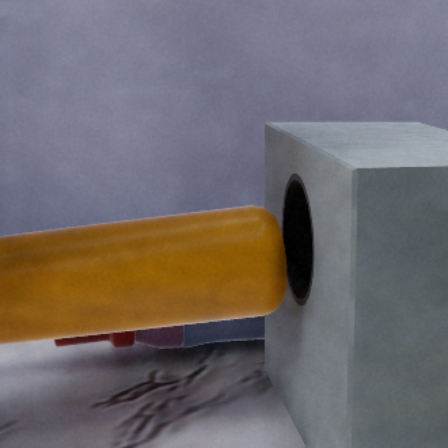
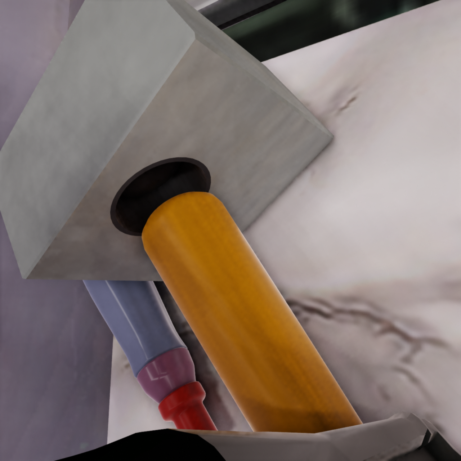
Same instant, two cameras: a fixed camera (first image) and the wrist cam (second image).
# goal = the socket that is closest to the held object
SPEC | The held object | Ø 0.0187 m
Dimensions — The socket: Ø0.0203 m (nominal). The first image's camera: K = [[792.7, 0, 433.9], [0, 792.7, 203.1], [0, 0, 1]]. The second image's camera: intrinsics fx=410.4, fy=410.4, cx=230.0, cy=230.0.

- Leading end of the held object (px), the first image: [280, 257]
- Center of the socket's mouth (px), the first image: [296, 239]
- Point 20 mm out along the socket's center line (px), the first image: [173, 246]
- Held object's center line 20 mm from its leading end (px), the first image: [156, 272]
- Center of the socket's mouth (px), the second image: [163, 199]
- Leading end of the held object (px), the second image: [176, 214]
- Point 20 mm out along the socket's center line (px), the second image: [208, 274]
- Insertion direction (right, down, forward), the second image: [-0.49, -0.73, 0.47]
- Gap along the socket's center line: 2.6 mm
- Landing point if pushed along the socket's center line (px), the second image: [171, 205]
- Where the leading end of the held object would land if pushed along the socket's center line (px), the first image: [295, 256]

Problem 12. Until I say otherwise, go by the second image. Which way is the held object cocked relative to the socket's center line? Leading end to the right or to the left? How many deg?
0.4 degrees left

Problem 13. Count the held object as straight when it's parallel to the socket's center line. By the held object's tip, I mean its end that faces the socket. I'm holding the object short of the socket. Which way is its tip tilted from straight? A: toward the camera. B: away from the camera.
A

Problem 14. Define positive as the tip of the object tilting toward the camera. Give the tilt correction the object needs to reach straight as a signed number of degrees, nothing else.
-3.7

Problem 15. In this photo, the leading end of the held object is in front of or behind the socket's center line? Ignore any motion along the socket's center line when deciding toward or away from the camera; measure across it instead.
Behind

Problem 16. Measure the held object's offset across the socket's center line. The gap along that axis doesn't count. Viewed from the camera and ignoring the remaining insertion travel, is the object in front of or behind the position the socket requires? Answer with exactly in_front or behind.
behind

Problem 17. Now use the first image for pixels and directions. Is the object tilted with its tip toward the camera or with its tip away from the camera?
It's tilted 2.4° with its tip toward the camera.

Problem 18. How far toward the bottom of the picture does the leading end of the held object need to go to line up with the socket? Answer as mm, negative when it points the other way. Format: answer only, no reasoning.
-2.9
